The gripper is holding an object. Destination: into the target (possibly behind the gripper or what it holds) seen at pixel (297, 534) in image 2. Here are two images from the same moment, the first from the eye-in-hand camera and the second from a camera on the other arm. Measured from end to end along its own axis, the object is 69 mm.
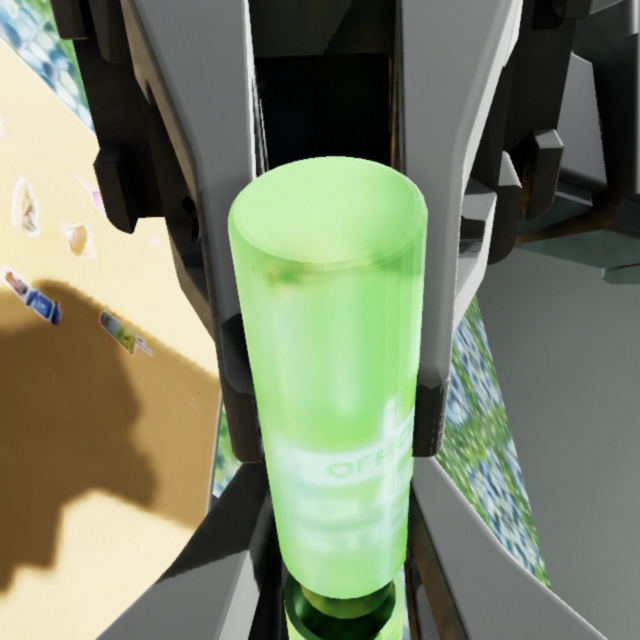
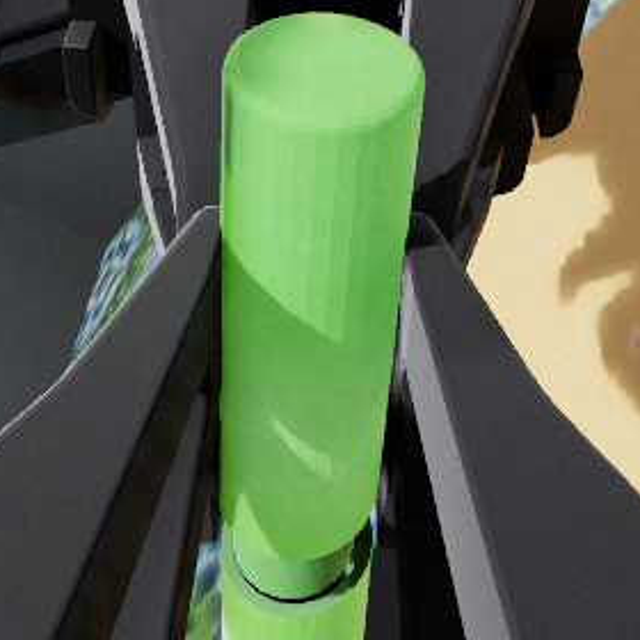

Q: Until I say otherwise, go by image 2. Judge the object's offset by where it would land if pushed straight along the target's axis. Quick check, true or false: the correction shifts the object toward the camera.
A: False
